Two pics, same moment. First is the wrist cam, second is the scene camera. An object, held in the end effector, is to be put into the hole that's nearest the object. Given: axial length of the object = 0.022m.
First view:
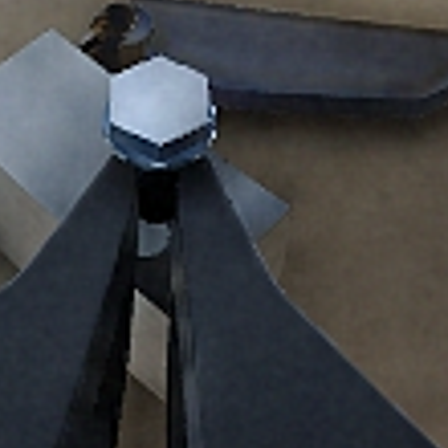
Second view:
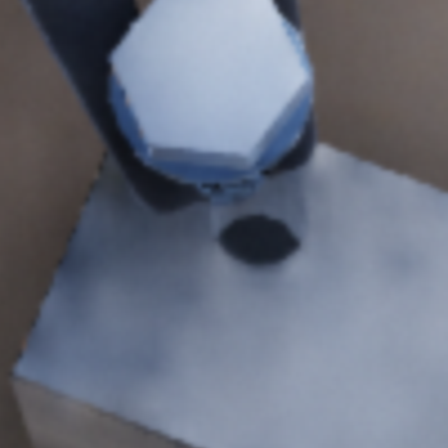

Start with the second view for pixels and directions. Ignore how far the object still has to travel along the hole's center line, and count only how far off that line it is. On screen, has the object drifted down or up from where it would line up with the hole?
Up
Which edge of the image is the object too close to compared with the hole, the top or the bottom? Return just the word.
top
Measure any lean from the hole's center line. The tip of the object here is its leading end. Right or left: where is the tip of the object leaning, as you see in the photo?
right
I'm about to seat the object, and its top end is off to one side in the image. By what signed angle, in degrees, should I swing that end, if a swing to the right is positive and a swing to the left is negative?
3°
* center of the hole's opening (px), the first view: [143, 234]
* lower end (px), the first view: [157, 203]
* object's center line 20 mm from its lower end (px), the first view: [159, 108]
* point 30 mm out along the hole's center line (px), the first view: [133, 96]
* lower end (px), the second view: [223, 163]
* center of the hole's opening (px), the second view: [259, 217]
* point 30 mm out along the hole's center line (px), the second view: [269, 98]
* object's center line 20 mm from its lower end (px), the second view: [209, 74]
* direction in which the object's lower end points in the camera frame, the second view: [0.05, 0.33, 0.94]
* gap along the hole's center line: 11.1 mm
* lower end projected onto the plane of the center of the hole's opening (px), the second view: [222, 203]
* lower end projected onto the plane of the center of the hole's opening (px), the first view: [159, 246]
